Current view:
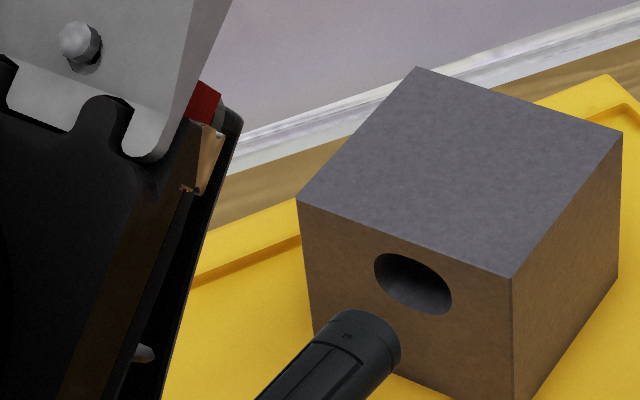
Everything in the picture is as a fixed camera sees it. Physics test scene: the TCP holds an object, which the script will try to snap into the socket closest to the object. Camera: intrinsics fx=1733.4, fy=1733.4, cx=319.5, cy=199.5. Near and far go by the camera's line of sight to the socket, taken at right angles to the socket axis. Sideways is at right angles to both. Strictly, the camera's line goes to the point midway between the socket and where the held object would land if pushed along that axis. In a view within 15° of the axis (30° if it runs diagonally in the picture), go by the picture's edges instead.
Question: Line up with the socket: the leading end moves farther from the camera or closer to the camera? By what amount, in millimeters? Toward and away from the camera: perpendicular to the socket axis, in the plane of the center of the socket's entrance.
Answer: Farther, 4.6 mm
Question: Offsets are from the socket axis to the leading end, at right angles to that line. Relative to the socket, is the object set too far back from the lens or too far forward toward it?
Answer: Too far forward toward the lens, 4.6 mm.
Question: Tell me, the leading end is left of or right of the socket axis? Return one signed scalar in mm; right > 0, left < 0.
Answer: 0.2
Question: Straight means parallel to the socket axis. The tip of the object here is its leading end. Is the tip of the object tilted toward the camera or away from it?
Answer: away
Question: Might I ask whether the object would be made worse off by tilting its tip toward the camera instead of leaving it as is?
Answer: No
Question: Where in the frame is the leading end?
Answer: (372, 335)
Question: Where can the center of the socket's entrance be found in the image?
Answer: (412, 284)
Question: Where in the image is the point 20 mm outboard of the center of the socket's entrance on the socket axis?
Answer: (367, 339)
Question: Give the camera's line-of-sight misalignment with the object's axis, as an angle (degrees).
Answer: 48 deg
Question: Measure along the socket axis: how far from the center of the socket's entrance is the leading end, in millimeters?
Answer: 21.5 mm
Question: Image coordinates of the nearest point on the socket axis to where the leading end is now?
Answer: (364, 343)
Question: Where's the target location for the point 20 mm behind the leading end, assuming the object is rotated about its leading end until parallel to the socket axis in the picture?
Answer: (324, 393)
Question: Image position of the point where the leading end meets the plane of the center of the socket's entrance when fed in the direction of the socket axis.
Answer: (420, 275)
